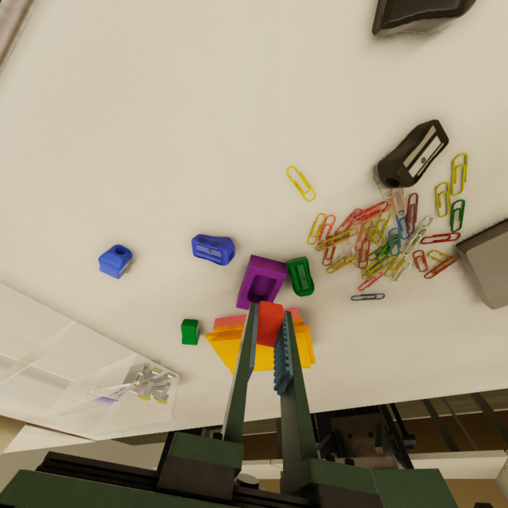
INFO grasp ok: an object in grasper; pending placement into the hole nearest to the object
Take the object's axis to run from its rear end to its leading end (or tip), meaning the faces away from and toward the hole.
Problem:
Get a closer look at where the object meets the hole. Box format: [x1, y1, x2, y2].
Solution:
[200, 250, 310, 360]
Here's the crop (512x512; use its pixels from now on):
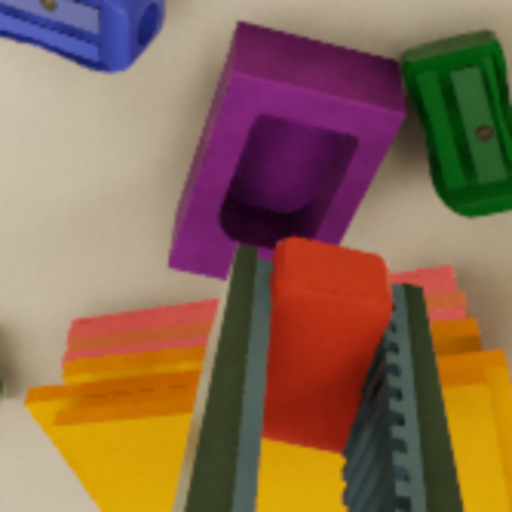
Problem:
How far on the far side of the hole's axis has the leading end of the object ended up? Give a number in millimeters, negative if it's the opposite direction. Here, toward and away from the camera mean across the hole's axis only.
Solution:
0
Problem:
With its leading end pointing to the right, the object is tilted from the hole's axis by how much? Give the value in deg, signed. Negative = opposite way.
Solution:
+1
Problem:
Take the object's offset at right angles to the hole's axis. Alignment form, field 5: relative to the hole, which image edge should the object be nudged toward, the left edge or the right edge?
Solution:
Left edge
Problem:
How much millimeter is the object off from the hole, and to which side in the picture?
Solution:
5 mm to the right
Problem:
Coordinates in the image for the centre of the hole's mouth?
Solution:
(282, 189)
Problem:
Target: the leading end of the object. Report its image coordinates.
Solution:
(308, 313)
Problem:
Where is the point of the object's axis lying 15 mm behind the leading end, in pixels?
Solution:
(307, 390)
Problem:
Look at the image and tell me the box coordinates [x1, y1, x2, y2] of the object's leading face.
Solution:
[241, 234, 385, 378]
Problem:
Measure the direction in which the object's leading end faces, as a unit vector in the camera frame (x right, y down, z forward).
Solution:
[0.07, -0.52, 0.85]
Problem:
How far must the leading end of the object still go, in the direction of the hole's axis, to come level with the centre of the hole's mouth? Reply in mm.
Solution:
29 mm
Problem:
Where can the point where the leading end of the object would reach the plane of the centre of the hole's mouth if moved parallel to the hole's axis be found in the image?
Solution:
(307, 190)
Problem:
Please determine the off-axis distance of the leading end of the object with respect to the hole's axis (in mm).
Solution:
5 mm
